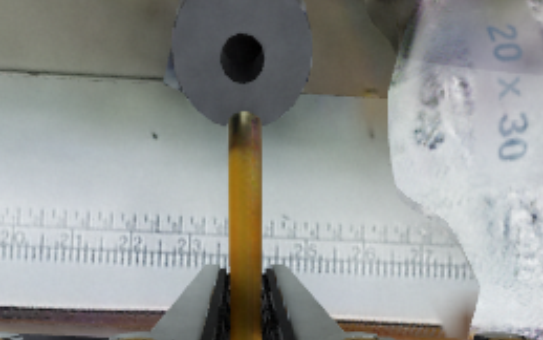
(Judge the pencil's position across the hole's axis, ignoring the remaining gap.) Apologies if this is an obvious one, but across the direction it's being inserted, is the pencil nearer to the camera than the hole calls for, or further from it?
further
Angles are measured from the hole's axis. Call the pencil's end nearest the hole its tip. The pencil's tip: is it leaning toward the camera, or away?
toward
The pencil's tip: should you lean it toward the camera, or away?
away
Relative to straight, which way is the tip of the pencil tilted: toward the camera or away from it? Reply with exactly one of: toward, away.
toward
